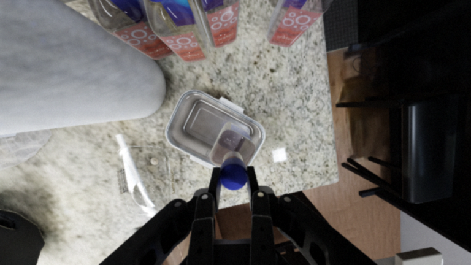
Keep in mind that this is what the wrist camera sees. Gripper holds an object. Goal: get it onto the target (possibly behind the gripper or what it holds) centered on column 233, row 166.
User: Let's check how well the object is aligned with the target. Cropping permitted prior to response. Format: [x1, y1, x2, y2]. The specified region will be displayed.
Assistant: [190, 120, 290, 220]
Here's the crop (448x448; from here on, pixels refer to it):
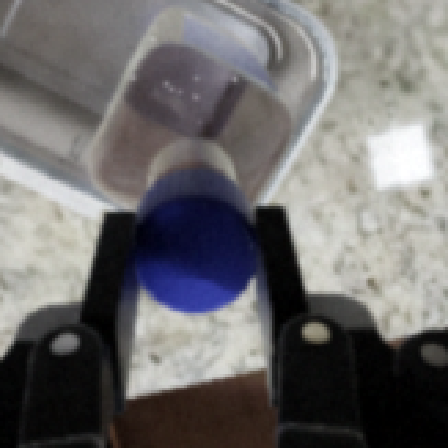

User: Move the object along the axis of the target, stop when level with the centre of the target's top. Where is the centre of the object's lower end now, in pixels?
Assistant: (194, 214)

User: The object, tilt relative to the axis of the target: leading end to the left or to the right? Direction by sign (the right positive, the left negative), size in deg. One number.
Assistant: +1

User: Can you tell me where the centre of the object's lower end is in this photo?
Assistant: (194, 225)

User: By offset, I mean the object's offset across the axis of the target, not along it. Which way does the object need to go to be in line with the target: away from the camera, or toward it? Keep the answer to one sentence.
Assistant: It needs to go toward the camera.

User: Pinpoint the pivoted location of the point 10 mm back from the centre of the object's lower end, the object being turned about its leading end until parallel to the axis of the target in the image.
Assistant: (195, 243)

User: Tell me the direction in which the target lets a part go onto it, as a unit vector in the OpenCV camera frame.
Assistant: [-0.03, -0.18, 0.98]

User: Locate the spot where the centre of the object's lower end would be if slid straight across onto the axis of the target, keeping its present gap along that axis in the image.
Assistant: (193, 217)

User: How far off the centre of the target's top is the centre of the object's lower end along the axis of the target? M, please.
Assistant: 0.007 m

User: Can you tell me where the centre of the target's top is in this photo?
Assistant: (193, 207)

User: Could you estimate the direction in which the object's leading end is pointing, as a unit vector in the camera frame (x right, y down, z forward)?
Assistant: [-0.02, -0.18, 0.98]

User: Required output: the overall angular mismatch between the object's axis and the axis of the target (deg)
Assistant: 1
